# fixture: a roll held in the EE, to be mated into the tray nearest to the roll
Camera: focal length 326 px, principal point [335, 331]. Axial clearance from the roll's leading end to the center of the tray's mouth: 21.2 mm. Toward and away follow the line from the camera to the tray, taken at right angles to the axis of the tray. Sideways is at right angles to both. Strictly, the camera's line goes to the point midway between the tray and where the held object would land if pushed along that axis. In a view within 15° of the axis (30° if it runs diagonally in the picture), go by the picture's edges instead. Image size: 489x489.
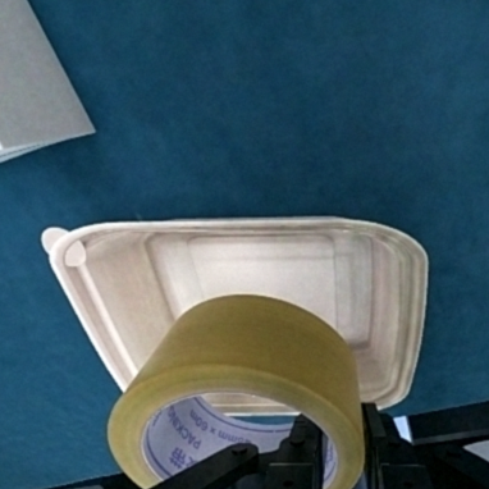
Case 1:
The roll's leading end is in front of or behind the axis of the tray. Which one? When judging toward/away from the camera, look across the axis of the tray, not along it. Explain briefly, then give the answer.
Leading end at [262, 377], tray at [255, 338]
Gap along the axis ≈ 21.2 mm
Pushed straight in, it lands at [269, 351]
Its miss has a component of 9.5 px away from the viewer
Scale that way ≈ 1.35 px/mm
Offset = 9.5 / 1.35 = 7.0 mm
Answer: behind
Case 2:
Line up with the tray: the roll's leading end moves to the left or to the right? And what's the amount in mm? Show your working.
Leading end at [262, 377], tray at [255, 338]
Gap along the axis ≈ 21.2 mm
Pushed straight in, it lands at [269, 351]
Its miss has a component of 17.3 px to the right
Scale that way ≈ 1.79 px/mm
Offset = 17.3 / 1.79 = 9.7 mm
Answer: left, 9.7 mm
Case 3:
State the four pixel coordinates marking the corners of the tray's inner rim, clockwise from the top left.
[39, 229], [429, 222], [401, 411], [140, 413]
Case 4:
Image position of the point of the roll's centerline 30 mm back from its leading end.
[249, 422]
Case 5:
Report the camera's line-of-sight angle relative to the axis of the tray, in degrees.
39°
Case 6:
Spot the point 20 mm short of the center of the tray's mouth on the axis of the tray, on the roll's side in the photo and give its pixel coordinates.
[247, 361]
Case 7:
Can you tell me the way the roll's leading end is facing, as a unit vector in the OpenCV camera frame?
[0.00, -0.56, 0.83]
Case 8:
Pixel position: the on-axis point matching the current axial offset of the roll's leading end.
[246, 363]
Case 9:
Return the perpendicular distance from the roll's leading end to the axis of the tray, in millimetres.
11.9 mm
